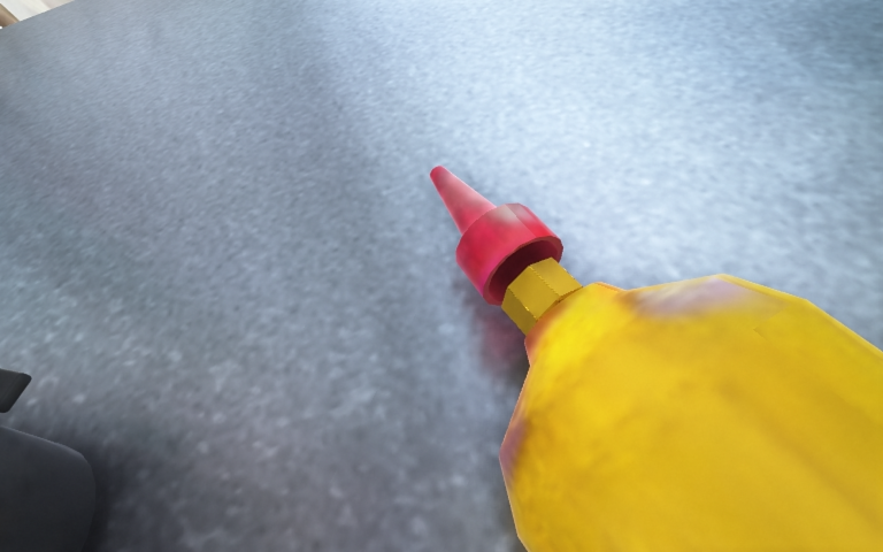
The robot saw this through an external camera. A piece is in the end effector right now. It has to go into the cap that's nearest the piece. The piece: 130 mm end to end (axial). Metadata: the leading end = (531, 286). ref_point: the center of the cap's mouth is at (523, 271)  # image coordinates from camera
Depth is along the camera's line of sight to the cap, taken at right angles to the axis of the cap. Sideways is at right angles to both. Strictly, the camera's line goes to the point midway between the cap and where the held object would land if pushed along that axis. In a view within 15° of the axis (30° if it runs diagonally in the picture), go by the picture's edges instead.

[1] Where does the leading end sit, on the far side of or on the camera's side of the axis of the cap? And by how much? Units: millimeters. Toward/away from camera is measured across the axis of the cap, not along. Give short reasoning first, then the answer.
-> Leading end at (531, 286), cap at (523, 271)
Gap along the axis ≈ 2.8 mm
Pushed straight in, it lands at (523, 277)
Its miss has a component of 4.8 px away from the camera
Scale that way ≈ 2.35 px/mm
Offset = 4.8 / 2.35 = 2.0 mm
Answer: 2.0 mm to the far side
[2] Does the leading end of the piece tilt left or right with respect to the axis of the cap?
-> left
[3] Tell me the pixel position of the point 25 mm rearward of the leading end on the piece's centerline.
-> (621, 379)
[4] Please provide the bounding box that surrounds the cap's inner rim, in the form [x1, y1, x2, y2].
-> [487, 240, 556, 300]
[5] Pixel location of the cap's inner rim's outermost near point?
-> (509, 254)
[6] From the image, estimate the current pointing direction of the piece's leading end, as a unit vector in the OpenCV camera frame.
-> [-0.52, -0.64, 0.57]
